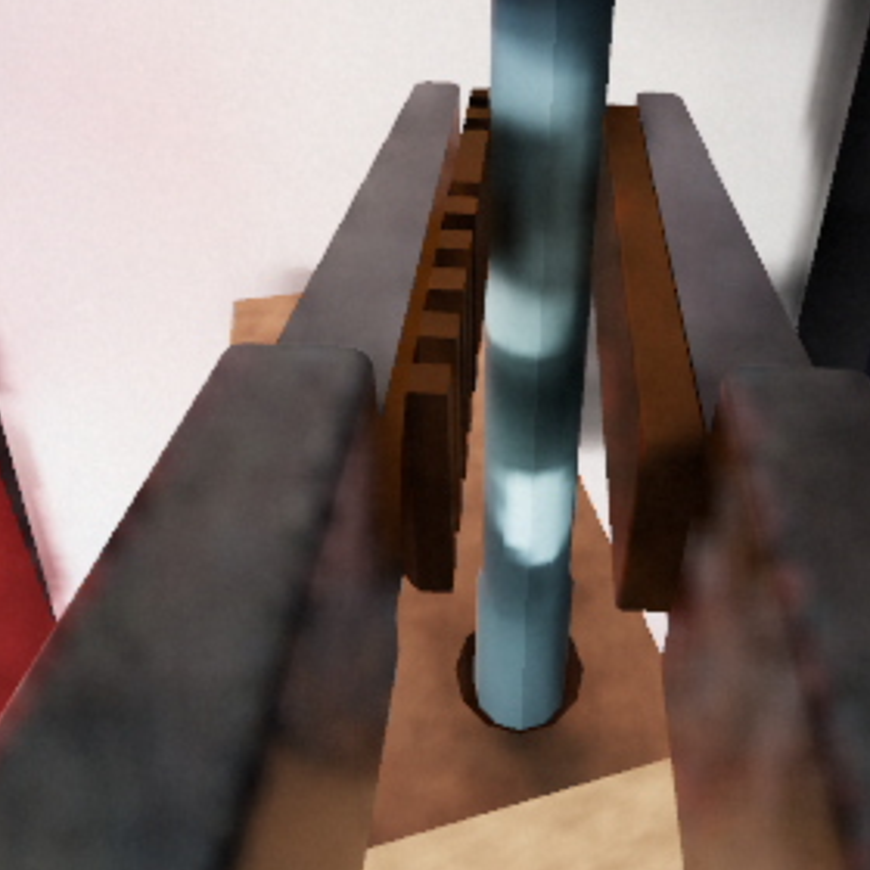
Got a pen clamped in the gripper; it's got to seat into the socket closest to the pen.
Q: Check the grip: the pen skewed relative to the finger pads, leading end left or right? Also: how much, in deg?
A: 0 deg

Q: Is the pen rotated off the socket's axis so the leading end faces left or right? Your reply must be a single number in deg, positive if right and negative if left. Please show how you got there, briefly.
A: Leading end at (519, 691)
50 mm back along its center line: (535, 359)
If it were straight, that would be at (538, 363)
The difference has a component of 3.3 px left
At about 10.2 px/mm, that's 3.3 / 10.2 = 0.3 mm
Its rear end leans asin(0.3 / 50) = 0° that way
Final answer: 0

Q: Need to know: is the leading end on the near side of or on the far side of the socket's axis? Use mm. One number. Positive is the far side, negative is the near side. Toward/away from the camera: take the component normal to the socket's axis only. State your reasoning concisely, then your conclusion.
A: Leading end at (519, 691), socket at (519, 668)
Gap along the axis ≈ 1.9 mm
Pushed straight in, it lands at (519, 700)
Its miss has a component of 32.5 px to the near side
Scale that way ≈ 7.63 px/mm
Offset = 32.5 / 7.63 = 4.3 mm
Final answer: -4.3

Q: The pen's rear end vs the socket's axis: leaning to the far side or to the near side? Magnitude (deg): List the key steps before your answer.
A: If it were straight, the pen would be seen about 33° from end-on
It's seen about 34° from end-on
Its rear end leans 34 - 33 = 1° to the far side, so its leading end points to the near side
Final answer: Far side, 1 deg
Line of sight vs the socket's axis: 34 deg
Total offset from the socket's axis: 4.3 mm
